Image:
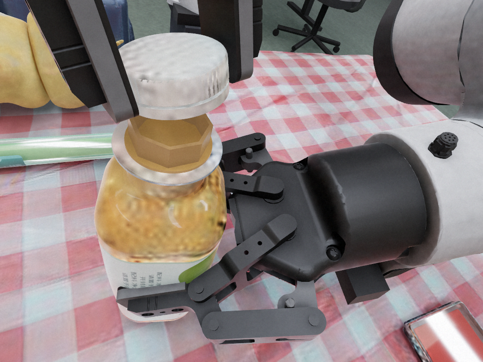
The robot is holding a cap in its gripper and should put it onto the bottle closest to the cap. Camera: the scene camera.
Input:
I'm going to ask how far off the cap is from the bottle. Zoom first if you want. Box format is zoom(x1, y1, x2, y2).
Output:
zoom(80, 0, 270, 190)
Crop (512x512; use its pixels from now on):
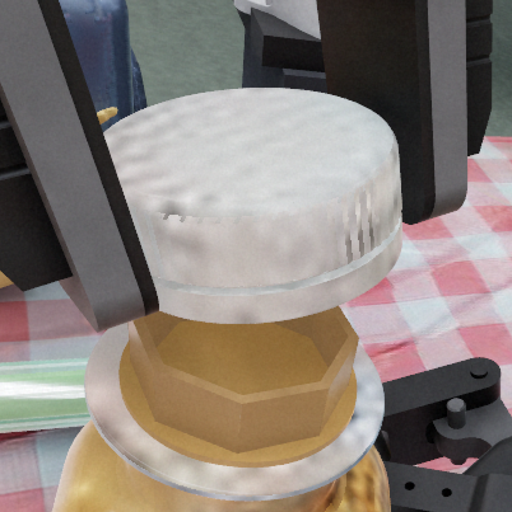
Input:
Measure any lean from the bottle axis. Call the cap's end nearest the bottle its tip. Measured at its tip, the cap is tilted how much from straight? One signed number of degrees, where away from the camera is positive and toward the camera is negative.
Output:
-6°
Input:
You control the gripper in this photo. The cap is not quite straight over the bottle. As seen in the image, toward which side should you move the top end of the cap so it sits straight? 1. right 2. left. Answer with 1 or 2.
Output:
1
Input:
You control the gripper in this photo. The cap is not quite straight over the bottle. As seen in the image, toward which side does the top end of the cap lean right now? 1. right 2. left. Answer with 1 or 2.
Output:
2
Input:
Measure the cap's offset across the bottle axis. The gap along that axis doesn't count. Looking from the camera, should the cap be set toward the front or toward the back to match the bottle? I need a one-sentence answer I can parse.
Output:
It should be set toward the front.
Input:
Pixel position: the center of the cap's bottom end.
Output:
[262, 245]
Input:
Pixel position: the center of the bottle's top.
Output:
[247, 322]
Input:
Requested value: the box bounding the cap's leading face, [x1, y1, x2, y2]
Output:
[116, 184, 402, 325]
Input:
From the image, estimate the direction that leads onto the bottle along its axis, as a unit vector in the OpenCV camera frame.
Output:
[-0.25, 0.62, 0.75]
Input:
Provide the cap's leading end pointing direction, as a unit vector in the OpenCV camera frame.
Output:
[0.00, 0.69, 0.72]
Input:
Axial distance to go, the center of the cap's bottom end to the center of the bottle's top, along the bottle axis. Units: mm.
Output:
10.3 mm
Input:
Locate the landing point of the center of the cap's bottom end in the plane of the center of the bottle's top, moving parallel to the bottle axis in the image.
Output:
[257, 309]
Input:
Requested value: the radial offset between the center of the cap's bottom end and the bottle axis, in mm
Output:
3.2 mm
